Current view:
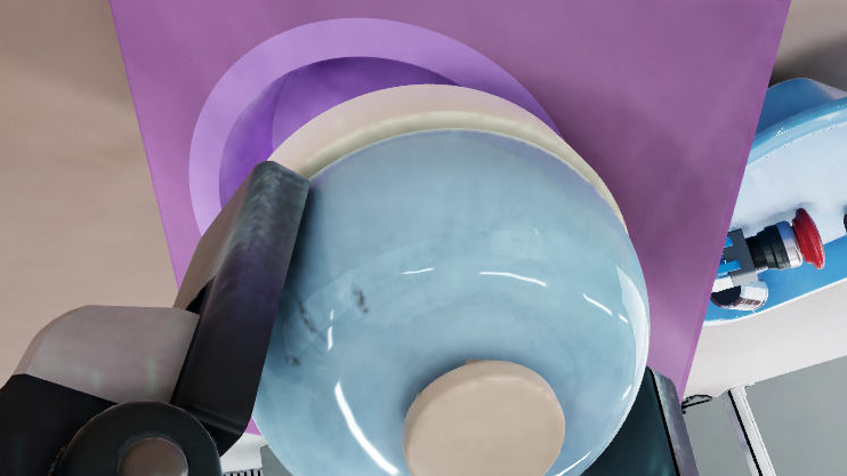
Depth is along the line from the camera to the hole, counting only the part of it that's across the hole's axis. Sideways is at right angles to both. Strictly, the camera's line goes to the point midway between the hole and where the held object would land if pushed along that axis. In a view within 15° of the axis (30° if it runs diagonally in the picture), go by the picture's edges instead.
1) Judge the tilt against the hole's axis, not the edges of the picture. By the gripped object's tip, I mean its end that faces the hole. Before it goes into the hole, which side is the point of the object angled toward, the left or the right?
It's angled toward the left.
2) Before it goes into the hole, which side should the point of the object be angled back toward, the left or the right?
It should be angled back toward the right.
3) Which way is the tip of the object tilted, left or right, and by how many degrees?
Left, 17.8 degrees
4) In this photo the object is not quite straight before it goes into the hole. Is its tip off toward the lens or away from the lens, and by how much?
Away from the lens, 15.8°
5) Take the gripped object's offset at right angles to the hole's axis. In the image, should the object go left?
Yes
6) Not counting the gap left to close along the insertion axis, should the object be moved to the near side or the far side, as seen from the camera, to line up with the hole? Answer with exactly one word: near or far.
far
